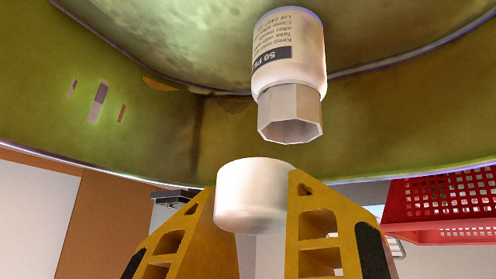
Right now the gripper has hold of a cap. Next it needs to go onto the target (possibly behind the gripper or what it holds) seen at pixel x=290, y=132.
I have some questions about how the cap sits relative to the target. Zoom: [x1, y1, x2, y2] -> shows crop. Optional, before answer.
[140, 70, 330, 260]
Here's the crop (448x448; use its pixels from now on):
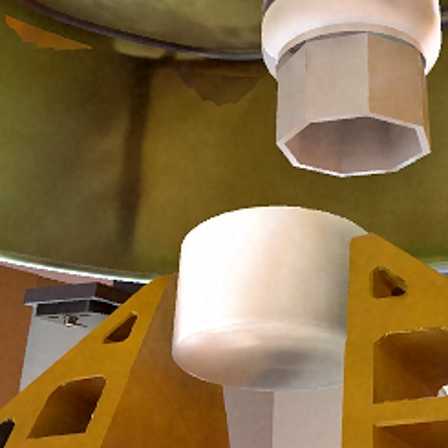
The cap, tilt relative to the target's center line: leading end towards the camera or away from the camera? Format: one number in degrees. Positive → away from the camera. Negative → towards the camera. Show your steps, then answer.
Leading end at (278, 253)
10 mm back along its center line: (278, 306)
If it were straight, that would be at (277, 309)
The difference has a component of 2.2 px towards the camera
At about 1.21 px/mm, that's 2.2 / 1.21 = 1.8 mm
Its rear end leans asin(1.8 / 10) = 10° that way, so its leading end points away from the camera
=> +10
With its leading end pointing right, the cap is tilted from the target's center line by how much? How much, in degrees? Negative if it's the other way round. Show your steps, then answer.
Leading end at (278, 253)
10 mm back along its center line: (278, 306)
If it were straight, that would be at (277, 309)
The difference has a component of 1.9 px right
At about 5.84 px/mm, that's 1.9 / 5.84 = 0.3 mm
Its rear end leans asin(0.3 / 10) = 2° that way, so its leading end points left
=> -2
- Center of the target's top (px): (353, 147)
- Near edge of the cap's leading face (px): (273, 204)
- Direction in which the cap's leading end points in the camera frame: [0.02, -0.83, 0.55]
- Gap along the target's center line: 21.2 mm
